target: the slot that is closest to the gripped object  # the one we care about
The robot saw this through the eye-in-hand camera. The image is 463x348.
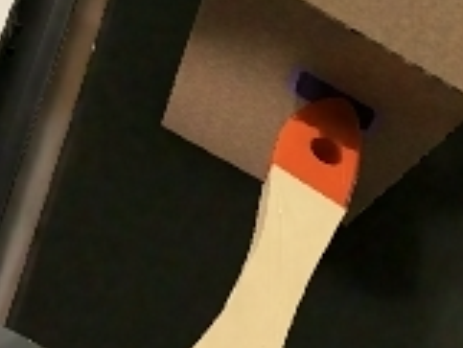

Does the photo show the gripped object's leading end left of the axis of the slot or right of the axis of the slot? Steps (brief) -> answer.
Leading end at x=342, y=107, slot at x=334, y=102
Gap along the axis ≈ 0.8 mm
Pushed straight in, it lands at x=343, y=105
Its miss has a component of 9.6 px right
Scale that way ≈ 3.66 px/mm
Offset = 9.6 / 3.66 = 2.6 mm
=> Right
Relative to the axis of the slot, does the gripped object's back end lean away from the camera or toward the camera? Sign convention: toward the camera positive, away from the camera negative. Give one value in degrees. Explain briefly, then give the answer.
If it were straight, the gripped object would be seen about 55° from end-on
It's seen about 41° from end-on
Its back end leans 55 - 41 = 14° toward the camera, so its leading end points away from the camera
=> 14
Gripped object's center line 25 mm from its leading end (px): x=313, y=167
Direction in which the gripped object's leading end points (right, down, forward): [0.36, -0.69, 0.63]
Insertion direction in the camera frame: [0.40, -0.80, 0.44]
